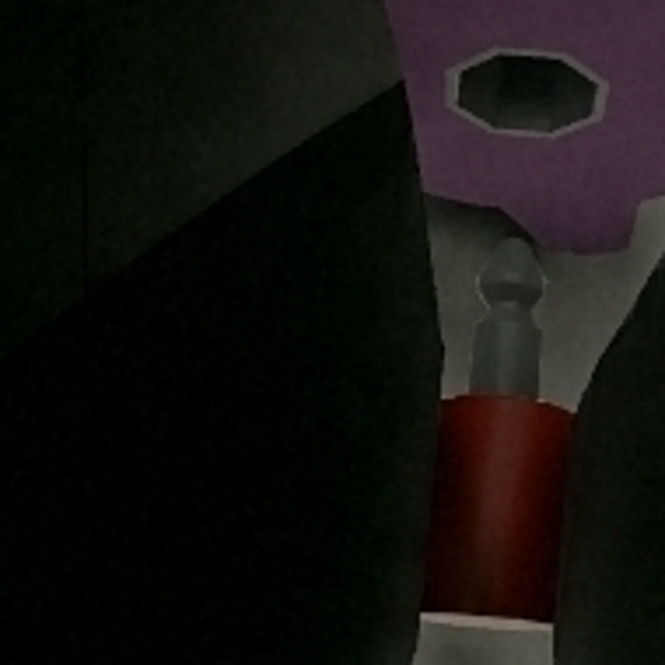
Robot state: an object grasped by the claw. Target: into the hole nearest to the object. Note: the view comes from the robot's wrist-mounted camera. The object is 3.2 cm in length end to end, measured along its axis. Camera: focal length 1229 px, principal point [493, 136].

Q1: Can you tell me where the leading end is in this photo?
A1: [515, 240]

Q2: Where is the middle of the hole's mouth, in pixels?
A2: [525, 95]

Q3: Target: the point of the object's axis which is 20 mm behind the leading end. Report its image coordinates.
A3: [496, 471]

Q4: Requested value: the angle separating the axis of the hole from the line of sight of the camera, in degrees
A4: 58

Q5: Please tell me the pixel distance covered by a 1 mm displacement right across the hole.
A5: 11.1

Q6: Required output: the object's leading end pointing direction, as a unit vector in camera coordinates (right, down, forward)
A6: [0.08, -0.90, 0.43]

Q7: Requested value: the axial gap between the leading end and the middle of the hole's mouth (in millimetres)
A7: 13

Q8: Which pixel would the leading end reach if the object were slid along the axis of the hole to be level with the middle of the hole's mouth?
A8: [524, 119]

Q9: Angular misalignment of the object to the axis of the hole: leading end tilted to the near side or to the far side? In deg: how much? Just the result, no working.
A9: 5 degrees to the near side

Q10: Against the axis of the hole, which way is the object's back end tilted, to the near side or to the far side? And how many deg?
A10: 5 degrees to the far side

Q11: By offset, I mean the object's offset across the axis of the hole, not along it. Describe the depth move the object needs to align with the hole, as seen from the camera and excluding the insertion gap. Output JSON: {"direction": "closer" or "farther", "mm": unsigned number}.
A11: {"direction": "closer", "mm": 4}

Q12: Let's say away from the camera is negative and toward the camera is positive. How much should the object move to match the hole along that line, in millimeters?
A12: +4 mm

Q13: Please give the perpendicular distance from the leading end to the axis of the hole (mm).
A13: 4
